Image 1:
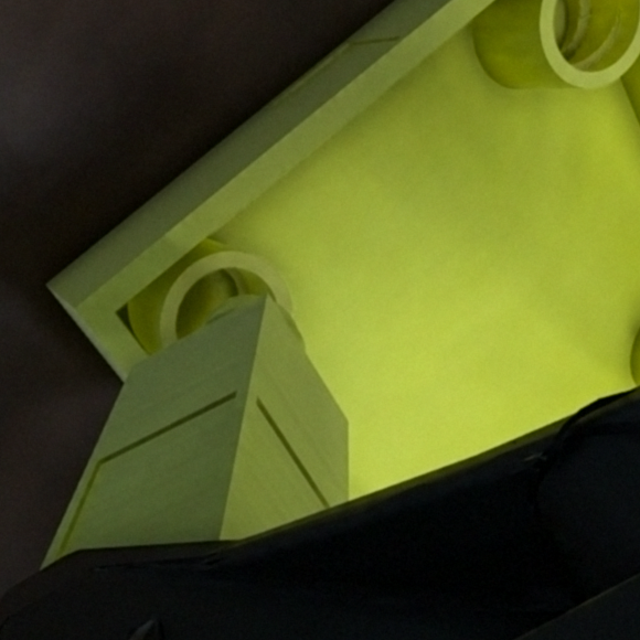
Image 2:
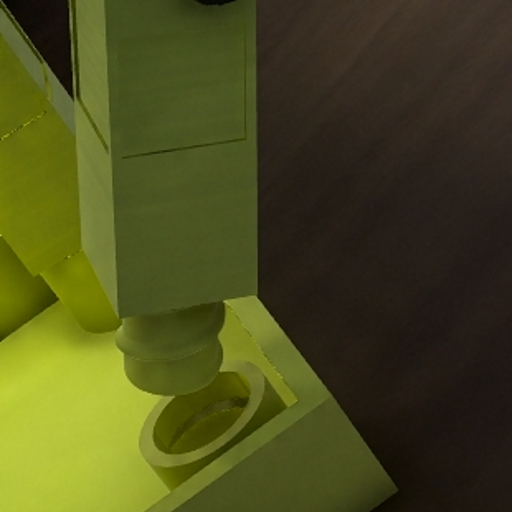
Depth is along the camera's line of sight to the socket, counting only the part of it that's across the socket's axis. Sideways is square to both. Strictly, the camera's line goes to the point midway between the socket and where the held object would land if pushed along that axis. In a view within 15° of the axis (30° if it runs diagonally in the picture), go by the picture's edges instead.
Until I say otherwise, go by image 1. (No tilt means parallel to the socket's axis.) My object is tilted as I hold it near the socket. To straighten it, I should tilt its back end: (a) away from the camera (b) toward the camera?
a
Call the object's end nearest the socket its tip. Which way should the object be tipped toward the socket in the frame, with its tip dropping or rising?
dropping
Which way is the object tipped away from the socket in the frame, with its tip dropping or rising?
rising
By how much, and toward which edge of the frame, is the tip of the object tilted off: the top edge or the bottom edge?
23° toward the top edge
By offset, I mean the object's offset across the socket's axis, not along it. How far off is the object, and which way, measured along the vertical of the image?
1 mm toward the bottom
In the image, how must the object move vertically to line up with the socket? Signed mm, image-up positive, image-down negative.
+1 mm
